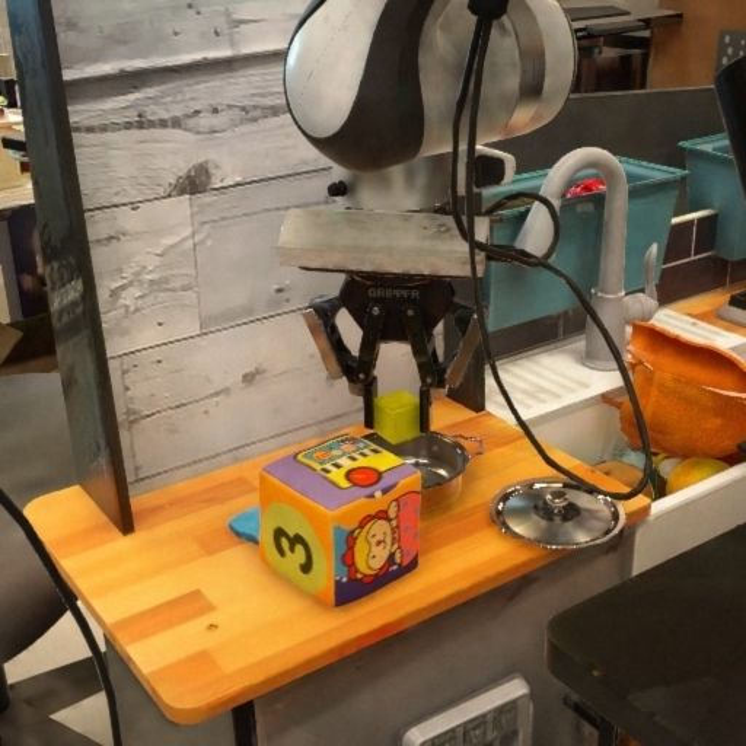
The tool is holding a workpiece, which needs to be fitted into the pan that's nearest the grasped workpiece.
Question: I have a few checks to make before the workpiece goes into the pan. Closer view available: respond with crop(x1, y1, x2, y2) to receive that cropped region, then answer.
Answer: crop(260, 260, 540, 540)
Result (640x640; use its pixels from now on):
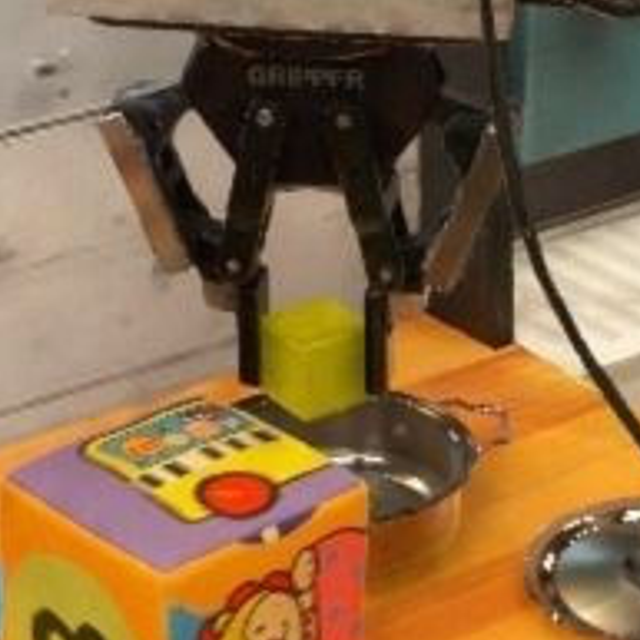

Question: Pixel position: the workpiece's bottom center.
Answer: [316, 396]

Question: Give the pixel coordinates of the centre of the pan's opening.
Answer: [329, 450]

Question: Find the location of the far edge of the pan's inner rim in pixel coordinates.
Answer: [327, 386]

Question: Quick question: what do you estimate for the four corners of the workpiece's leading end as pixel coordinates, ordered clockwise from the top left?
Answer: [258, 392], [327, 368], [376, 400], [305, 425]

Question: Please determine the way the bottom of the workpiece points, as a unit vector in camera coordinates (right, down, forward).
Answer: [0.03, 0.91, 0.42]

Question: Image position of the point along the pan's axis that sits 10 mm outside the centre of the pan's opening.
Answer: [328, 424]

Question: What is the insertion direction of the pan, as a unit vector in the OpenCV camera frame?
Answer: [0.03, 0.91, 0.40]

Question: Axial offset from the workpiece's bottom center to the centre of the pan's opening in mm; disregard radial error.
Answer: 17 mm

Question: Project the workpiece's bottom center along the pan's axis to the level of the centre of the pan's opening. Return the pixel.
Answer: [317, 440]

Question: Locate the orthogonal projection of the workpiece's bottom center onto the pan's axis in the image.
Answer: [328, 406]

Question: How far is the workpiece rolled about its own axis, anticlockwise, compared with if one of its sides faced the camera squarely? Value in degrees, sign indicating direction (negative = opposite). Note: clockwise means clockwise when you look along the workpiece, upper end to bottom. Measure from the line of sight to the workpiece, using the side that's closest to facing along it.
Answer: 34

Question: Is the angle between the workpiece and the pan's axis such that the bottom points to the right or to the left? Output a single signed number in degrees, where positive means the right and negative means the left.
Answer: 0

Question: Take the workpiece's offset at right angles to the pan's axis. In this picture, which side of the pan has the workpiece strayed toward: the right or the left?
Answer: It has strayed toward the left.

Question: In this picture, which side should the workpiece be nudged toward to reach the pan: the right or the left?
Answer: It should be nudged toward the right.

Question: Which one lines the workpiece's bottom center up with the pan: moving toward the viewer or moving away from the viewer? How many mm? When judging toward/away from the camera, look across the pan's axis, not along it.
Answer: Hard to tell from this view: probably between 16 mm toward and 6 mm toward. A closer look or another angle would help.
